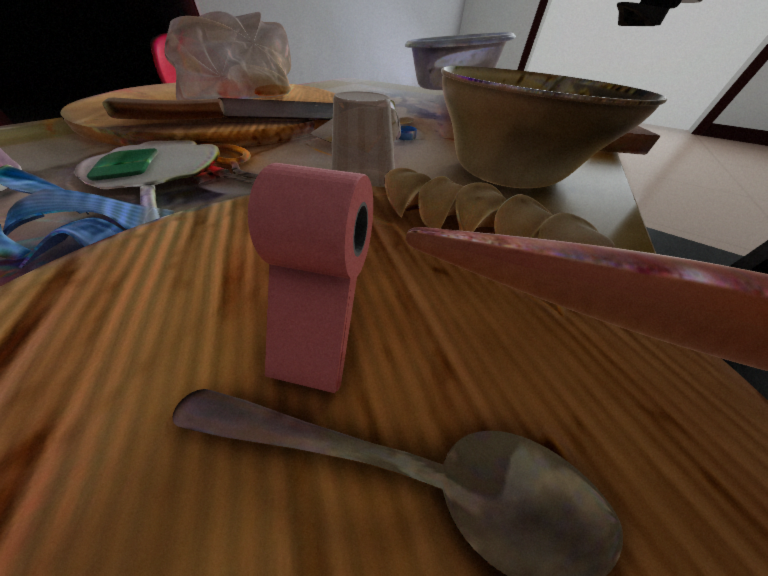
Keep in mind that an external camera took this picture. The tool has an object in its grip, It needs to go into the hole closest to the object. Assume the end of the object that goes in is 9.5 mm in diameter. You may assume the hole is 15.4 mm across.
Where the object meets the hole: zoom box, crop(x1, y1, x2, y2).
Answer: crop(310, 130, 510, 330)
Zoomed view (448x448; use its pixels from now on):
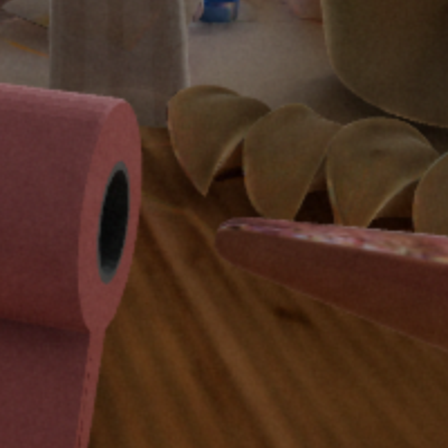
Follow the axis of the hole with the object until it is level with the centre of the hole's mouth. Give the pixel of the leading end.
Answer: (114, 220)
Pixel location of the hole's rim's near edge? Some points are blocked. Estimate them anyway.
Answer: (100, 222)
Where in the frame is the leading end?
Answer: (216, 236)
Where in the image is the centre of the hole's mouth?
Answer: (114, 224)
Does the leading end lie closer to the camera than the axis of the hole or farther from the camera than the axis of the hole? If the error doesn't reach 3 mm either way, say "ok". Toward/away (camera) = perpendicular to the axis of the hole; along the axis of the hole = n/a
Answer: ok
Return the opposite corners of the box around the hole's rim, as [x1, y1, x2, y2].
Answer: [99, 169, 128, 276]
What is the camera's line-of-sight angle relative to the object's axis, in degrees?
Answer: 86°
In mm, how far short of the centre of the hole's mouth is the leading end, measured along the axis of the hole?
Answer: 15 mm
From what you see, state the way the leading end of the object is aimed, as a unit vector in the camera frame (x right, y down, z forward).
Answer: [-0.96, -0.26, 0.10]
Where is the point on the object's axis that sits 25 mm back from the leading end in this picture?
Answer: (390, 278)
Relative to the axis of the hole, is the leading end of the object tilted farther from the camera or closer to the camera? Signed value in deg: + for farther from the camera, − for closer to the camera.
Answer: 0
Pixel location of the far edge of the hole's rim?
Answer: (126, 225)
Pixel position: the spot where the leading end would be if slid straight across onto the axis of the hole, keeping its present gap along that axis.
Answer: (215, 240)
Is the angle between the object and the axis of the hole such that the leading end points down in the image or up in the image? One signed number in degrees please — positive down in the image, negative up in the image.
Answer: -5
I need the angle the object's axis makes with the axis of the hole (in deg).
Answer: 5°
